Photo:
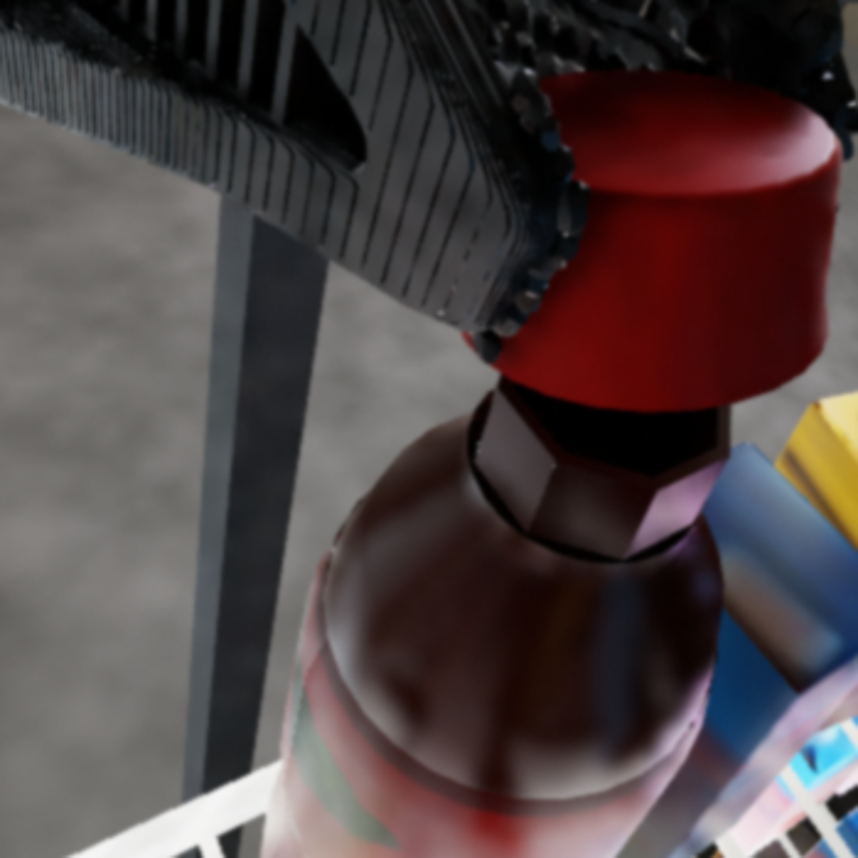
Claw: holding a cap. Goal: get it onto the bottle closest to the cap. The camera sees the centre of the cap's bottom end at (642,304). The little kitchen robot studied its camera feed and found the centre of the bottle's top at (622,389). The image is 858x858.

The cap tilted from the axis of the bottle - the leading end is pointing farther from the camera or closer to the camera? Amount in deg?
closer, 7°
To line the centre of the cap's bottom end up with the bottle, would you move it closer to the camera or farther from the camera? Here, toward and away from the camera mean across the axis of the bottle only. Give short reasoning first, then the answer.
Leading end at (642,304), bottle at (622,389)
Gap along the axis ≈ 15.9 mm
Pushed straight on, it lands at (590,428)
Its miss has a component of 48.8 px closer to the camera
Scale that way ≈ 7.32 px/mm
Offset = 48.8 / 7.32 = 6.7 mm
Final answer: farther
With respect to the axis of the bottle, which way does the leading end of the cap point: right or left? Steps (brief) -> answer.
Leading end at (642,304)
10 mm back along its center line: (648,194)
If it were straight, that would be at (681,211)
The difference has a component of 37.6 px left
At about 12.75 px/mm, that's 37.6 / 12.75 = 2.9 mm
Its top leans asin(2.9 / 10) = 17° that way, so its leading end points right
Final answer: right
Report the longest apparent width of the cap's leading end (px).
372 px
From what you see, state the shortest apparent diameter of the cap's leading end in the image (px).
184 px
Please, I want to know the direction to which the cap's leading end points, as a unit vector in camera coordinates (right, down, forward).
[-0.04, 0.88, 0.48]
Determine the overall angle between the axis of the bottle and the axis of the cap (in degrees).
19°
